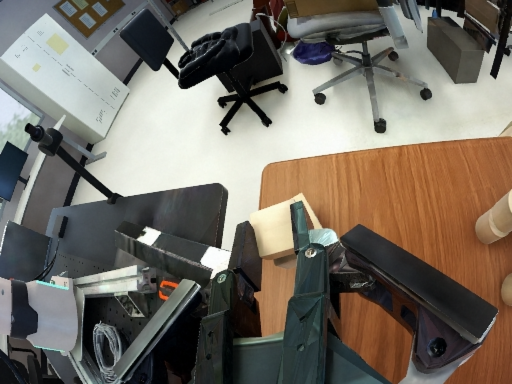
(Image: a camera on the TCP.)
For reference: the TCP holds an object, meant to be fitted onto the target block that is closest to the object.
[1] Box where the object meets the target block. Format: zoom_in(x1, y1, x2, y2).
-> zoom_in(240, 170, 350, 280)
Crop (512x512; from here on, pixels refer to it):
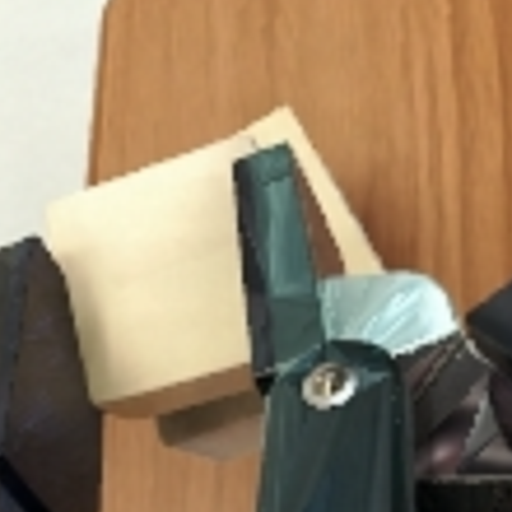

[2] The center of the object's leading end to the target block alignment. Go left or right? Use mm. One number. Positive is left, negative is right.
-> 0.4

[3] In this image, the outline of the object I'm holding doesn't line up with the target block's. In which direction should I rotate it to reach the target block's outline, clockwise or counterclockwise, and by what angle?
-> Counterclockwise, 4°.

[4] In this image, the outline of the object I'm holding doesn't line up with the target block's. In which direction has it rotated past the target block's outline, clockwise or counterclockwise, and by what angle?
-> Clockwise, 4°.
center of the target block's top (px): x=223, y=316
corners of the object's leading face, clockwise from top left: x=84, y=234, x=277, y=166, x=332, y=364, x=122, y=427
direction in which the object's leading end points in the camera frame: [0.41, 0.40, 0.82]
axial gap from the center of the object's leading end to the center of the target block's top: 11.1 mm
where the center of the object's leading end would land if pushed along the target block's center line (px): x=225, y=314
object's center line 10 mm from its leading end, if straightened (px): x=177, y=277
